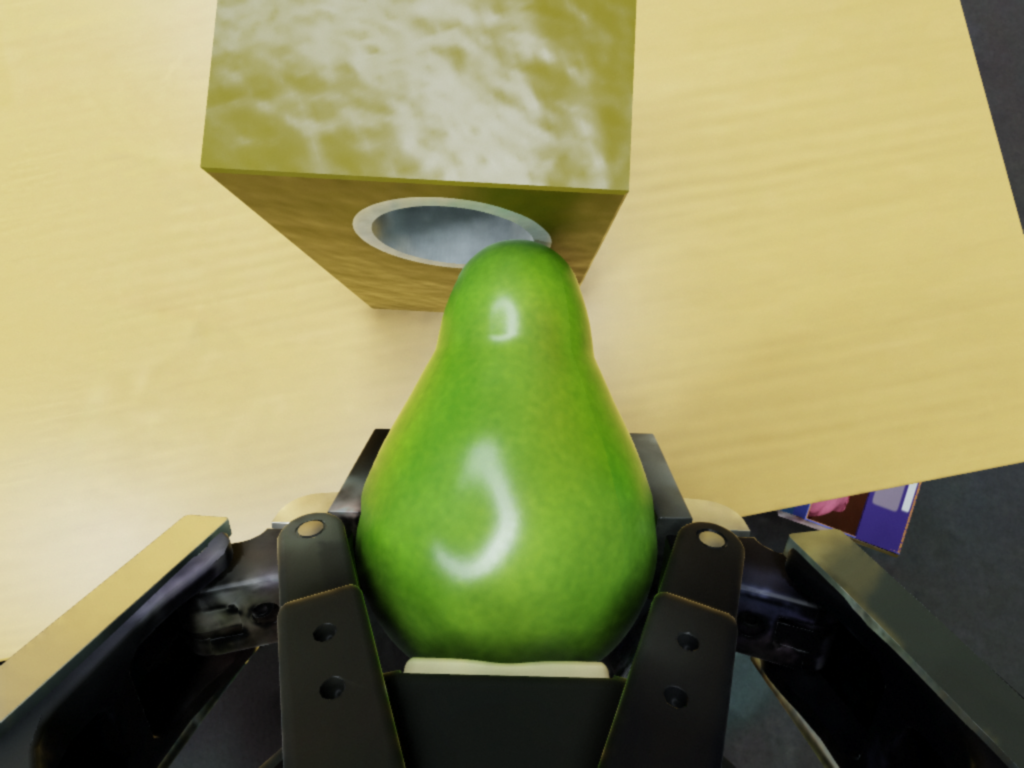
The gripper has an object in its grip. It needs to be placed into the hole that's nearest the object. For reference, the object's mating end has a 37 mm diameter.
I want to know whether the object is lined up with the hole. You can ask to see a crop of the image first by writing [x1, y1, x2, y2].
[250, 110, 870, 730]
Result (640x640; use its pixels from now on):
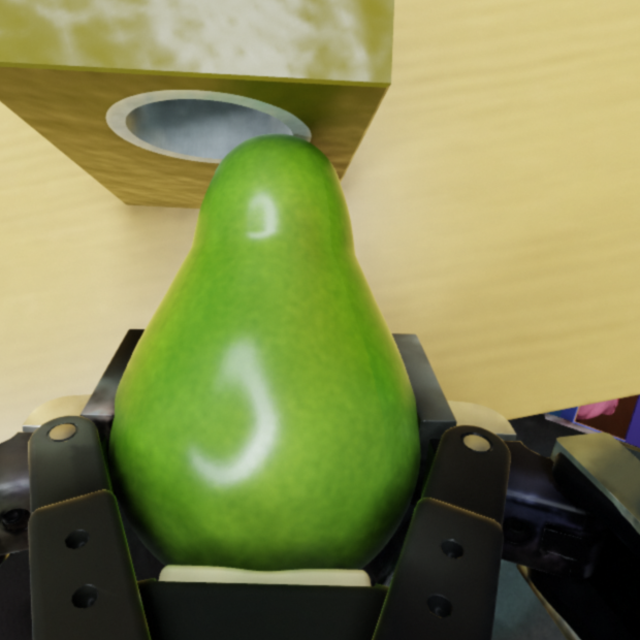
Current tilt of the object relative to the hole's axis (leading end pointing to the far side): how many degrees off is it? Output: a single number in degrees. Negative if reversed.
1.1
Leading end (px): (277, 140)
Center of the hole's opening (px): (210, 133)
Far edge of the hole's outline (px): (213, 158)
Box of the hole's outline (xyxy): [125, 99, 292, 159]
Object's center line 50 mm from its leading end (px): (268, 353)
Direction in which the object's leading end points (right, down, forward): [0.04, -0.99, 0.09]
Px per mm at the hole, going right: 4.3
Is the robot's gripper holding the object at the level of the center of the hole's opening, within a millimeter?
Yes
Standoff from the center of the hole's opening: 0.4 mm
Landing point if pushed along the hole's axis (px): (277, 138)
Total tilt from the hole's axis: 1.3°
